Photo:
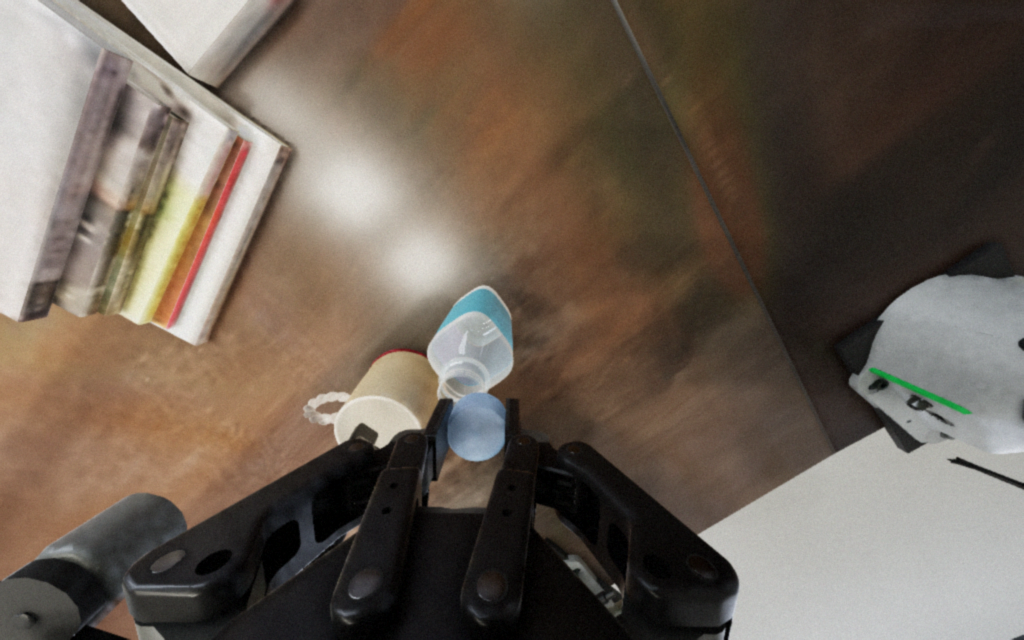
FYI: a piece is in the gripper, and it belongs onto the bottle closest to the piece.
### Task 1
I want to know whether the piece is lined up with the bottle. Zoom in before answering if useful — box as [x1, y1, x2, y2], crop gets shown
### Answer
[420, 360, 550, 490]
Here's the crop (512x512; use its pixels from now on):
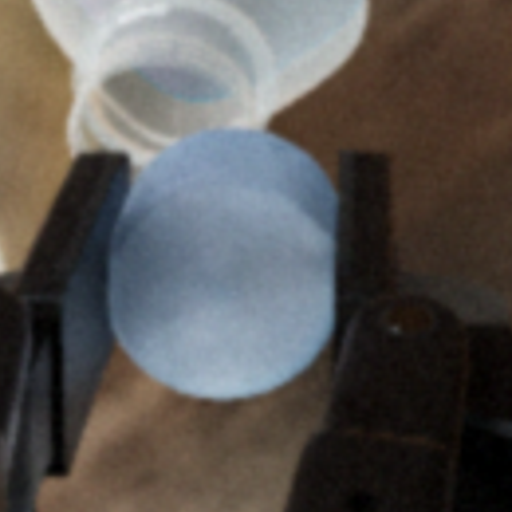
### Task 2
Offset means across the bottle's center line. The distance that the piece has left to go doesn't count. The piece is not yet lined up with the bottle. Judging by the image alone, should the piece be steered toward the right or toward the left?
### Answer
Toward the left
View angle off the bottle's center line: 34 degrees
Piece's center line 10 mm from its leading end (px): (226, 268)
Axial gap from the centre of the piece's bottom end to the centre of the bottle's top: 11.3 mm
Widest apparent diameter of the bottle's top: 186 px
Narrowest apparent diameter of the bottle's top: 158 px
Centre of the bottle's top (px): (160, 140)
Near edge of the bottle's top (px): (175, 59)
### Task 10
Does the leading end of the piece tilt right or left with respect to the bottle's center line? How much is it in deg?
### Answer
2 degrees right
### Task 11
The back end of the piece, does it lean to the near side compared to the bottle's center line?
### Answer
Yes
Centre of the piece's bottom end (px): (233, 234)
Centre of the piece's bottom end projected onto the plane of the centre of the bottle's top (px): (240, 185)
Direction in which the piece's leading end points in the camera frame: [-0.02, -0.11, 0.99]
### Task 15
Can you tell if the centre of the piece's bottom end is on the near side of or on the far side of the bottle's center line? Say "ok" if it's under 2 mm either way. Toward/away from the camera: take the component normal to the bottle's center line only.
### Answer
Far side
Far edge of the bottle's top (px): (145, 217)
